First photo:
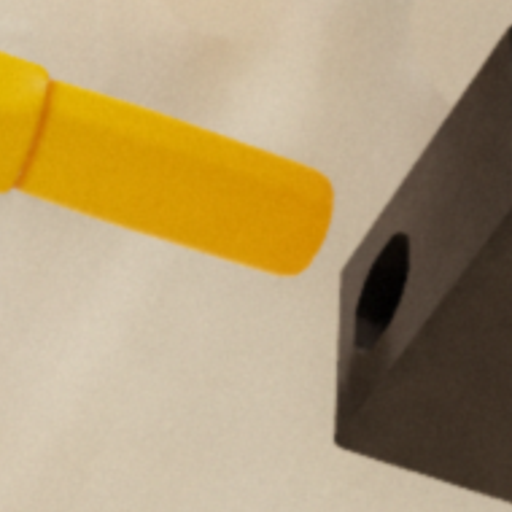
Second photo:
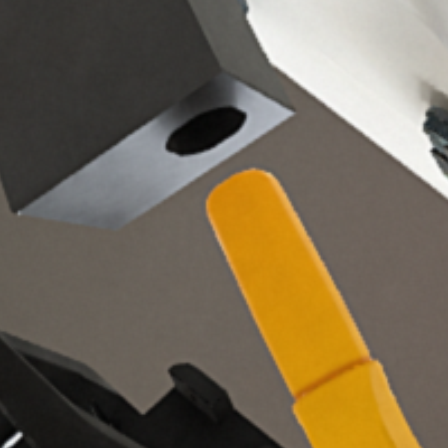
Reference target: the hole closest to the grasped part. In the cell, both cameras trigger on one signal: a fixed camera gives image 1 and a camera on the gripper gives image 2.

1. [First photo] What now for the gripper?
Shift the grasped part 3.9 mm down in the image and 2.7 mm towards the camera. Then push it straight in.
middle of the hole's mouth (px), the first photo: [381, 292]
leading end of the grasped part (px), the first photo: [318, 230]
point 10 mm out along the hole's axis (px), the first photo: [288, 261]
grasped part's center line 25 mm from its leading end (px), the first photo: [83, 151]
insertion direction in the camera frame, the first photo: [0.94, 0.30, 0.15]
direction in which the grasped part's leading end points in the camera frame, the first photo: [0.95, 0.30, 0.12]
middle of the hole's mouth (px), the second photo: [206, 131]
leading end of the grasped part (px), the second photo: [235, 183]
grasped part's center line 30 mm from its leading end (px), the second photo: [332, 376]
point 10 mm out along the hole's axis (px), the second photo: [234, 191]
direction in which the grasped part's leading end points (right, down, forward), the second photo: [-0.44, -0.80, 0.40]
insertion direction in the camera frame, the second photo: [-0.42, -0.81, 0.41]
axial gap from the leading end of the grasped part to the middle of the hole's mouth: 7.4 mm
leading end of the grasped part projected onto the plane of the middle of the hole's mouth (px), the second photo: [216, 141]
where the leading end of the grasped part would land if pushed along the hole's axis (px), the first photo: [386, 253]

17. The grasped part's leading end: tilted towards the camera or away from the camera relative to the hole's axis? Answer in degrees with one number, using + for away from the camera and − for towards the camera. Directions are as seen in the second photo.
0

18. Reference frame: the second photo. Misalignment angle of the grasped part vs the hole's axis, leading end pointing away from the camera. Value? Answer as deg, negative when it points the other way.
0
